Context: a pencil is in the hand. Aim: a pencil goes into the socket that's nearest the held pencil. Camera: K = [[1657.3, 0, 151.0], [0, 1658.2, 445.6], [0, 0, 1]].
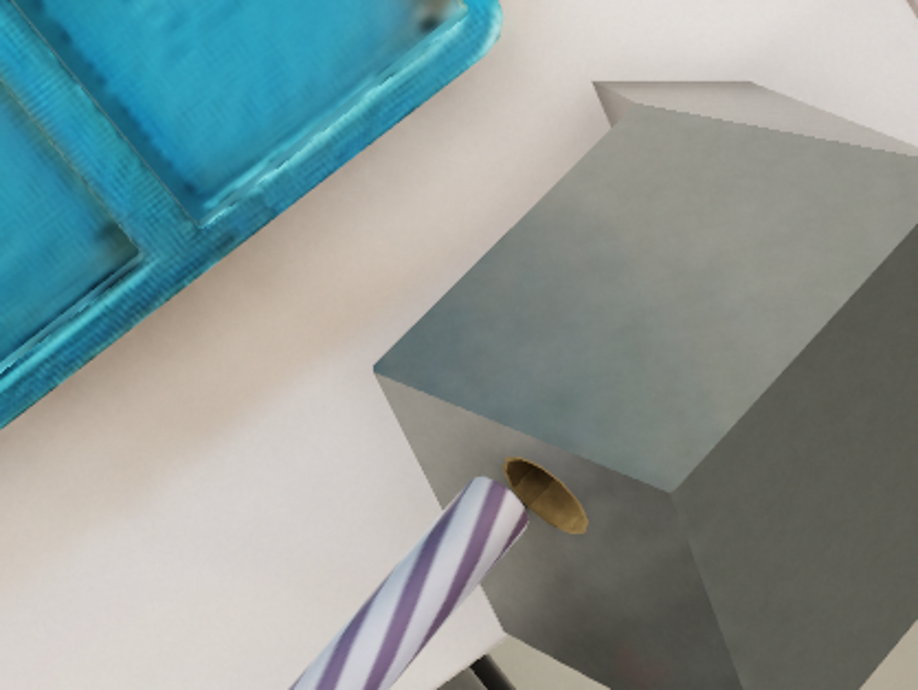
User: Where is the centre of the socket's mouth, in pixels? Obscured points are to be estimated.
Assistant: [544, 495]

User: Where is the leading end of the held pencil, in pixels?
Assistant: [501, 500]

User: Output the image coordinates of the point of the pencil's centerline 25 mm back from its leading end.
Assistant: [350, 675]

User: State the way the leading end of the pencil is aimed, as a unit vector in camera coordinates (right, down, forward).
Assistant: [0.66, -0.68, 0.31]

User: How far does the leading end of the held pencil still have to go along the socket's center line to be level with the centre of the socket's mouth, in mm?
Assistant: 2.2 mm

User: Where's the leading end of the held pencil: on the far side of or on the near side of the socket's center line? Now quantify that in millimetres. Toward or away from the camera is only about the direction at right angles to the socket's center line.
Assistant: far side, 3.4 mm

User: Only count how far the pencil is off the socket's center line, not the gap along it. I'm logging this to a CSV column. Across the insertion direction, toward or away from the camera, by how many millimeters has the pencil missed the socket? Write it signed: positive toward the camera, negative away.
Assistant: -3.4

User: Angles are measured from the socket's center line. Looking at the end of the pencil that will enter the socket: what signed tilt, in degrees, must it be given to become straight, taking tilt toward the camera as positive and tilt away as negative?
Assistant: 3°

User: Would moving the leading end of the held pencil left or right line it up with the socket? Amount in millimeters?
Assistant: right, 2.9 mm

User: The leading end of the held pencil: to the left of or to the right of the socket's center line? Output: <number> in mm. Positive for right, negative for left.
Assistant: -2.9

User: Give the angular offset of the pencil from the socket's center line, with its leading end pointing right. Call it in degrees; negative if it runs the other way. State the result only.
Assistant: -2

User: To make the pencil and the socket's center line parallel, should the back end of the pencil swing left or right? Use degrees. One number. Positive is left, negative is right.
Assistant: +2
